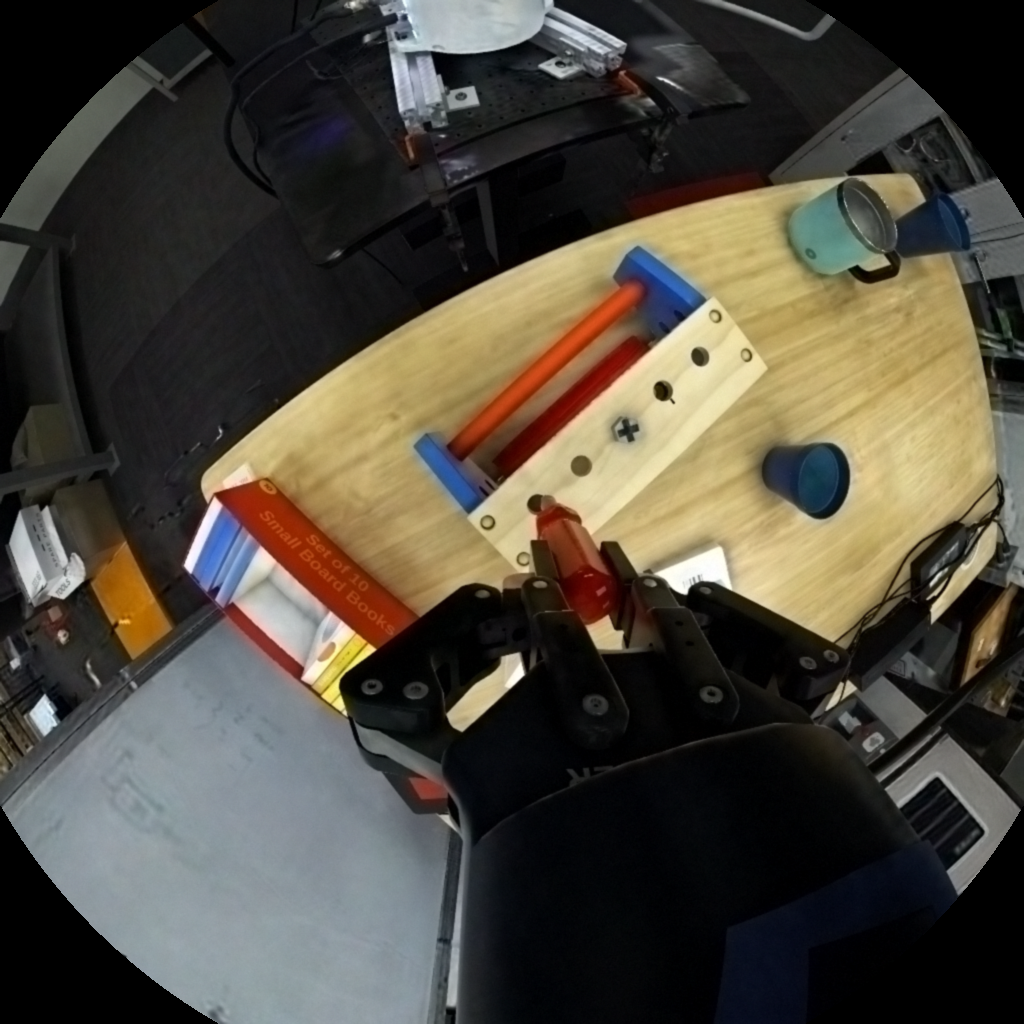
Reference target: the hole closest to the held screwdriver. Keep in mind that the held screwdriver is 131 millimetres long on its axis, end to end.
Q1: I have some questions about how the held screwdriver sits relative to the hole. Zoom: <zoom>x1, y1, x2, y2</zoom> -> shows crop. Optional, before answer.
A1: <zoom>490, 430, 590, 530</zoom>
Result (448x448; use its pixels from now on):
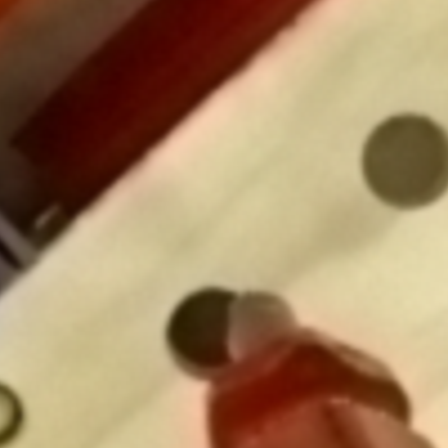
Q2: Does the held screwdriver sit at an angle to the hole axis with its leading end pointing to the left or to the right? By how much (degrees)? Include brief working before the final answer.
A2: Leading end at (250, 303)
50 mm back along its center line: (298, 420)
If it were straight, that would be at (275, 384)
The difference has a component of 23.5 px to the right
At about 8.32 px/mm, that's 23.5 / 8.32 = 2.8 mm
Its tail end leans asin(2.8 / 50) = 3° that way, so its leading end points to the left
=> left, 3°
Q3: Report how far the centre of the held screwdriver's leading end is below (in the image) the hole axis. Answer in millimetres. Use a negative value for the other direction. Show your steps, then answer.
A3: Leading end at (250, 303), hole at (214, 334)
Gap along the axis ≈ 16.3 mm
Pushed straight in, it lands at (244, 282)
Its miss has a component of 52.3 px toward the top of the picture
Scale that way ≈ 6.32 px/mm
Offset = 52.3 / 6.32 = 8.3 mm
=> -8.3
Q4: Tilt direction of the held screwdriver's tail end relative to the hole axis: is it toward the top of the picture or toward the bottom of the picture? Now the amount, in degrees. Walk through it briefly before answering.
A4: Leading end at (250, 303)
50 mm back along its center line: (298, 420)
If it were straight, that would be at (275, 384)
The difference has a component of 35.6 px toward the bottom of the picture
At about 8.1 px/mm, that's 35.6 / 8.1 = 4.4 mm
Its tail end leans asin(4.4 / 50) = 5° that way, so its leading end points toward the top of the picture
=> down, 5°
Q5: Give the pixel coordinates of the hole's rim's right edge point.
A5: (261, 335)
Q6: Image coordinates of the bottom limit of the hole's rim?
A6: (213, 381)
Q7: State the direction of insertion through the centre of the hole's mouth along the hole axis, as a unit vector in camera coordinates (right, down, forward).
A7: [0.02, -0.23, 0.97]
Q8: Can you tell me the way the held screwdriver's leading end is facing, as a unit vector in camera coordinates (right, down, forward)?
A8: [-0.04, -0.31, 0.95]
